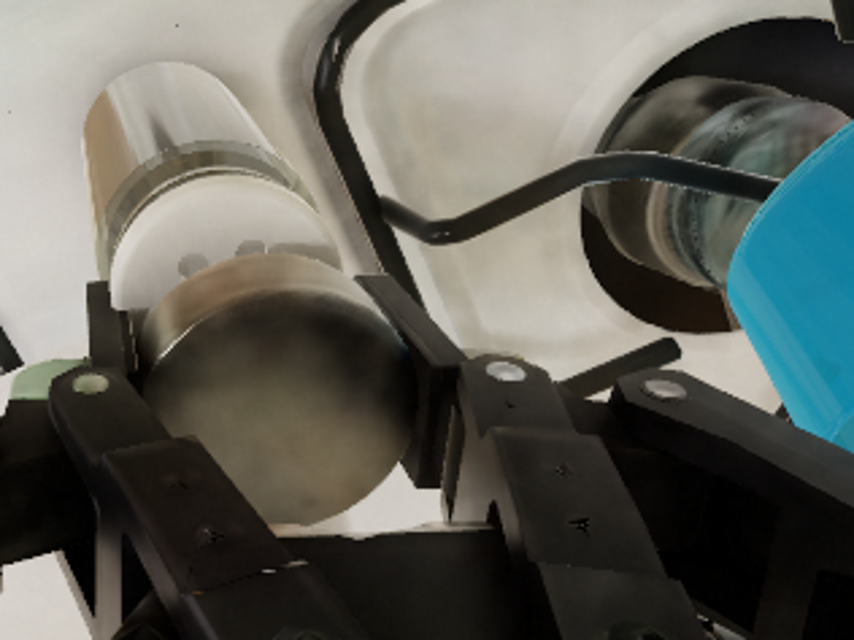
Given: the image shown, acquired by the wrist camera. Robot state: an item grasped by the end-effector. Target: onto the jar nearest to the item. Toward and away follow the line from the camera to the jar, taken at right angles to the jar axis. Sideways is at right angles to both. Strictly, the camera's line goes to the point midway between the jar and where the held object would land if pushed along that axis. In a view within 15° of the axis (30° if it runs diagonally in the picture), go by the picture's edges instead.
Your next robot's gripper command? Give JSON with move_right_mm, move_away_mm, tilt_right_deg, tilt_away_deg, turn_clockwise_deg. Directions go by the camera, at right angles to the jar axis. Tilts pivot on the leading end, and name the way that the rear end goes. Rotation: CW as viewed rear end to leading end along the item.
{"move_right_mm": 0.3, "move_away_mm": -12.0, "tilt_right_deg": 0, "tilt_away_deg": 0, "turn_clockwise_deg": 0}
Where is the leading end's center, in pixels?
(258, 371)
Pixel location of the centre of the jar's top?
(229, 296)
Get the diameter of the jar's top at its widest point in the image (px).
235 px
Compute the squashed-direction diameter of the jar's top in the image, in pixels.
207 px
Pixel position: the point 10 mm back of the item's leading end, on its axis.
(272, 404)
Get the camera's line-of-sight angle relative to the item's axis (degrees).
33.4°
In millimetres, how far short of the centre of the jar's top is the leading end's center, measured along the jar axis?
5.7 mm
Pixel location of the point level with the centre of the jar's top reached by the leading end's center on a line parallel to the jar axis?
(251, 354)
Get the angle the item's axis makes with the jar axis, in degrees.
0.4°
